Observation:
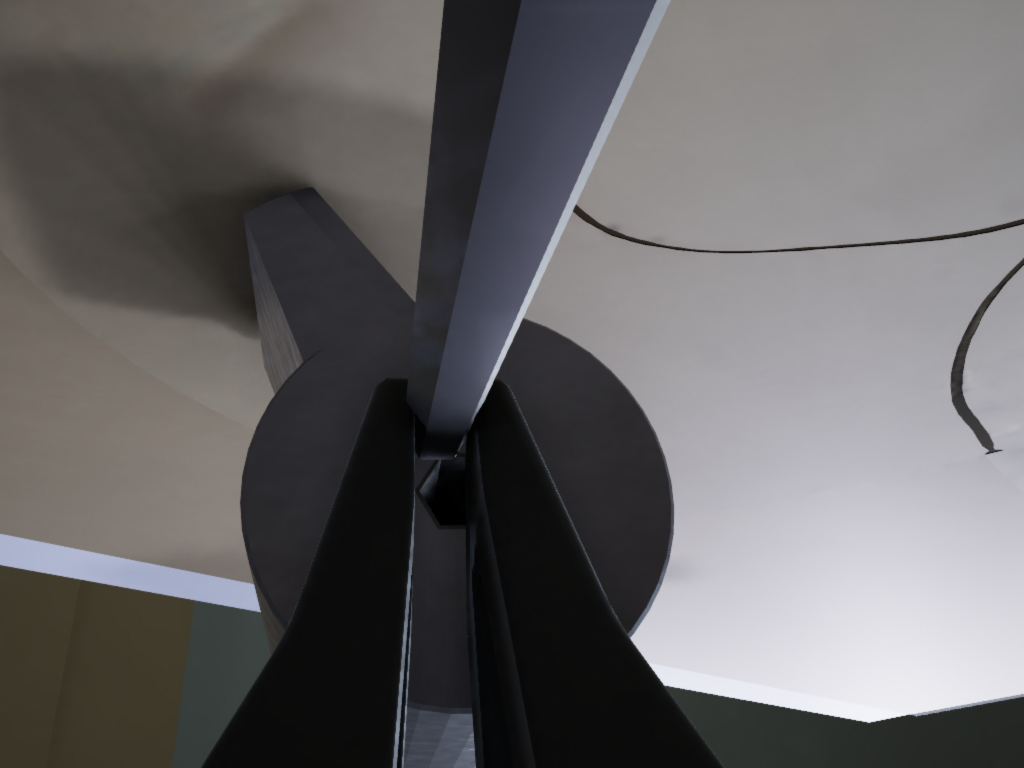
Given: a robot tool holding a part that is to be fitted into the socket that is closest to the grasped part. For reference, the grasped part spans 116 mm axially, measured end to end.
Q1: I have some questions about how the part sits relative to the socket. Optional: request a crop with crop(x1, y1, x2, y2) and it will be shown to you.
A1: crop(280, 220, 760, 700)
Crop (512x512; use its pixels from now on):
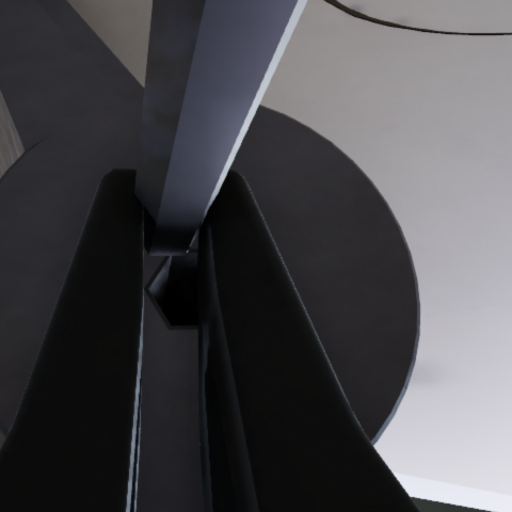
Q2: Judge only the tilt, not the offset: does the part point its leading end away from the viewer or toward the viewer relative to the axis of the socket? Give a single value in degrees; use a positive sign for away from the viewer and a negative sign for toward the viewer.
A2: 15.8
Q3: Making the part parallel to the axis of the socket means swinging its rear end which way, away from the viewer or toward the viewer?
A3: away
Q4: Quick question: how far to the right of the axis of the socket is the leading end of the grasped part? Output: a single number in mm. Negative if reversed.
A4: -4
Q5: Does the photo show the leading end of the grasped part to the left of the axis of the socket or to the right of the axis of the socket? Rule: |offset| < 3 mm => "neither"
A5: left
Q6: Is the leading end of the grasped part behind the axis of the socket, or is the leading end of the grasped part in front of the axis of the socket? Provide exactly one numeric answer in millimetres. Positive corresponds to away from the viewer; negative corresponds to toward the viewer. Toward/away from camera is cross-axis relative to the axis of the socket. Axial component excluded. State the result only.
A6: -6
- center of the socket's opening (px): [195, 288]
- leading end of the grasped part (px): [167, 225]
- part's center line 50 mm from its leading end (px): [205, 88]
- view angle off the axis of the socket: 22.5°
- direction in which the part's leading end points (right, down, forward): [-0.11, 0.20, 0.97]
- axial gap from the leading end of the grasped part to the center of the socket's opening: 28 mm
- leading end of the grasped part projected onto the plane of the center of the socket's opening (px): [150, 324]
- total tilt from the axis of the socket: 15.8°
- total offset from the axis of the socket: 7 mm
